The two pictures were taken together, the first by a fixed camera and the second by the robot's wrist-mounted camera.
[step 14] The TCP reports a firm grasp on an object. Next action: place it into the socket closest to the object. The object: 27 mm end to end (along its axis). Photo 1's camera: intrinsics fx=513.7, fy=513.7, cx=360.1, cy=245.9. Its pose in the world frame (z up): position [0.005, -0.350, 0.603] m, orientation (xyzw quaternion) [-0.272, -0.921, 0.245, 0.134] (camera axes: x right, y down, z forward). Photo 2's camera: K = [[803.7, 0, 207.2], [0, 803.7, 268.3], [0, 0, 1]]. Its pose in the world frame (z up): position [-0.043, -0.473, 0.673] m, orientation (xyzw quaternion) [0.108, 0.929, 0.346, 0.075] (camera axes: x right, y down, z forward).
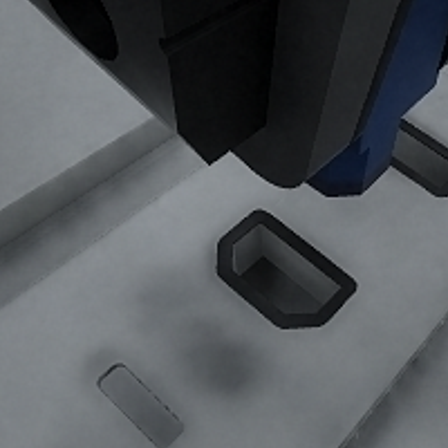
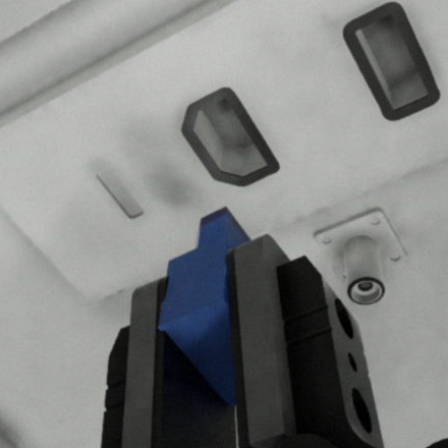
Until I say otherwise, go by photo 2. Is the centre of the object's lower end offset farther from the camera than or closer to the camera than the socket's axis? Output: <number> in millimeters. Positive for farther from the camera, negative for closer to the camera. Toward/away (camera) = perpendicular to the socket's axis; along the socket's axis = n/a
+2.5
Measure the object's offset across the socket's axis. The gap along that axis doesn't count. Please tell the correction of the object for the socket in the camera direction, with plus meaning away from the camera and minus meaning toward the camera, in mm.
-2.5 mm
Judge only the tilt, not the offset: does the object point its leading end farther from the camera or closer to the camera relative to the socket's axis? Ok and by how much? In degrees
1° farther
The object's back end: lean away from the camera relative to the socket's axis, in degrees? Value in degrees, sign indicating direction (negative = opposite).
-1
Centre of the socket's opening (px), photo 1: (279, 271)
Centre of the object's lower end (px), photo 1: (304, 146)
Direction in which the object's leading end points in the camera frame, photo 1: [-0.11, 0.54, 0.84]
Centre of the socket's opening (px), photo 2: (227, 142)
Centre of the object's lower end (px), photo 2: (233, 249)
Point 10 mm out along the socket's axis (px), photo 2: (224, 169)
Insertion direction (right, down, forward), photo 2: [0.07, -0.66, 0.75]
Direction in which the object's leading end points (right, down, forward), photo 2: [0.06, -0.65, 0.76]
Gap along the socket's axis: 31.5 mm
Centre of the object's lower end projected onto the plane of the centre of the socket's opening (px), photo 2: (239, 153)
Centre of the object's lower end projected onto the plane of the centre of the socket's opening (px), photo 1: (300, 280)
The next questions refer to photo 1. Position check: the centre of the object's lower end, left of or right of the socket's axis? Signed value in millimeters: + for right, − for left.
+3.3
